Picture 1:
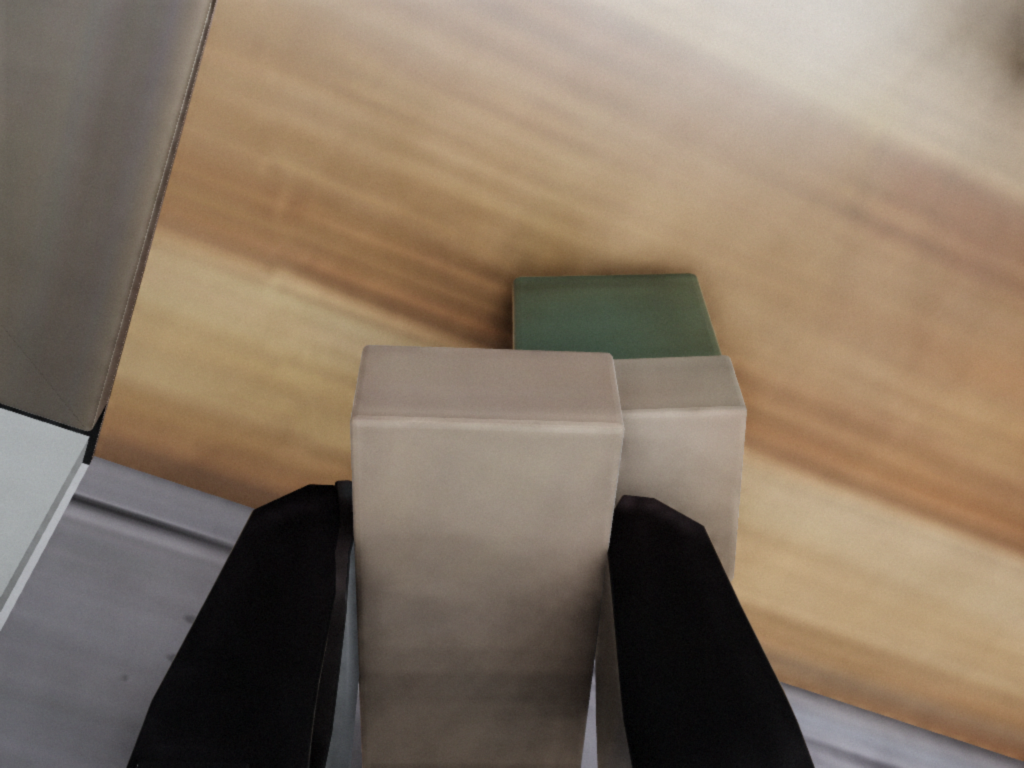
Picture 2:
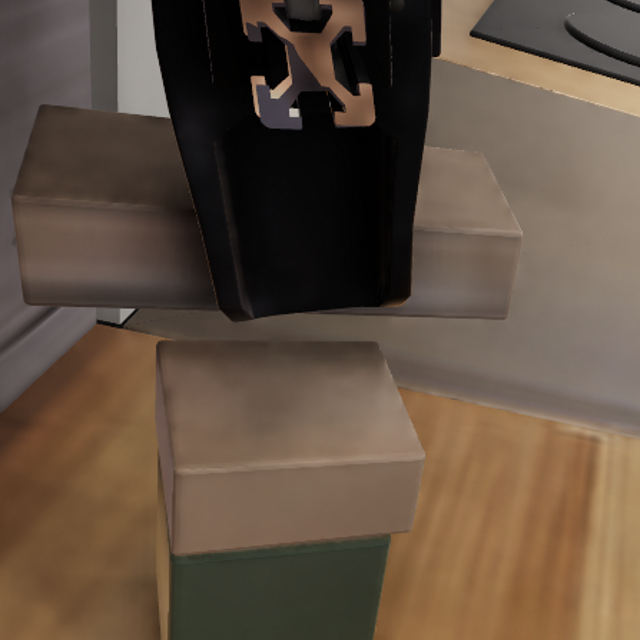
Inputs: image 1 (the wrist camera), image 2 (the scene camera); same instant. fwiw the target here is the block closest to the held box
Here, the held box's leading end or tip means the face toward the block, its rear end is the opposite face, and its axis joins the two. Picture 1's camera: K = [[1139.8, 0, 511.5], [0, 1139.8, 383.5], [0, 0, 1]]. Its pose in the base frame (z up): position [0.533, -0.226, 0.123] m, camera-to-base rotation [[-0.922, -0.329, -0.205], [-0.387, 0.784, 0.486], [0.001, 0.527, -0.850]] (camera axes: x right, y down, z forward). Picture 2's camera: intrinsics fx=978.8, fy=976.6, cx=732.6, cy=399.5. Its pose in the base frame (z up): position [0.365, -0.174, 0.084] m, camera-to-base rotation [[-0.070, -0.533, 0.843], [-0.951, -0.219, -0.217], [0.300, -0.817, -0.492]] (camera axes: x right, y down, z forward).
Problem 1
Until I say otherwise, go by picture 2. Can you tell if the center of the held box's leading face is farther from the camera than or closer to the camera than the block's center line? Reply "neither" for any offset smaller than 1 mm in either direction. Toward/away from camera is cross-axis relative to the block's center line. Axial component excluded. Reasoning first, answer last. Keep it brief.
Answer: Picture 2: leading end at (285, 264), block at (290, 395)
Picture 1: leading end at (479, 543), block at (633, 504)
Let g be the gap along the axis, d the offset away from picture 2's camera, and s the offset to the right in picture 2
s ≈ -2.1 mm
In picture 2 it looks 19.1 mm out along the axis: 0.82 g + 0.57 d + 0.01 s = 19.1
In picture 1 it looks -20.0 mm across the axis (right is positive): -0.95 d + 0.32 s = -20.0
Solving: g = 9.2 mm, d = 20.3 mm
So: Farther
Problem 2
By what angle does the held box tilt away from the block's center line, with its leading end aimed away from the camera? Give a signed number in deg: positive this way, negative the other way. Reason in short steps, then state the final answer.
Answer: Leading end at (285, 264)
10 mm back along its center line: (287, 201)
If it were straight, that would be at (290, 201)
The difference has a component of 0.6 px closer to the camera
At about 2.97 px/mm, that's 0.6 / 2.97 = 0.2 mm
Its rear end leans asin(0.2 / 10) = 1° that way, so its leading end points farther from the camera
So: 1
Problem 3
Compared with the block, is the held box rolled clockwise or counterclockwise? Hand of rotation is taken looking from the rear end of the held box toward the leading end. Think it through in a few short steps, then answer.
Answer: Across its leading end, its midline runs from (36, 251) to (488, 274)
Matched to the block, that would run from (35, 261) to (484, 266)
So it's rolled about 5° clockwise
So: Clockwise
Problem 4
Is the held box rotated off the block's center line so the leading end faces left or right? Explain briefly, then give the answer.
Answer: Leading end at (285, 264)
10 mm back along its center line: (287, 201)
If it were straight, that would be at (290, 201)
The difference has a component of 2.9 px left
At about 7.88 px/mm, that's 2.9 / 7.88 = 0.4 mm
Its rear end leans asin(0.4 / 10) = 2° that way, so its leading end points right
So: Right
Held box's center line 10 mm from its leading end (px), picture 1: (478, 599)
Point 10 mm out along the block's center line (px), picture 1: (640, 553)
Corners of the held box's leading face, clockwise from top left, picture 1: (361, 341), (613, 350), (572, 701), (372, 697)
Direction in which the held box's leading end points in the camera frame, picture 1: [-0.02, -0.56, 0.83]
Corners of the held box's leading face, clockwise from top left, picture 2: (48, 203), (471, 233), (508, 322), (22, 308)
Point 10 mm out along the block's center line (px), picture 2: (296, 333)
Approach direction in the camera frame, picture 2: [-0.30, 0.82, 0.49]
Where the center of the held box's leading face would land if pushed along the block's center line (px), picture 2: (280, 317)
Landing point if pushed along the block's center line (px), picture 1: (481, 499)
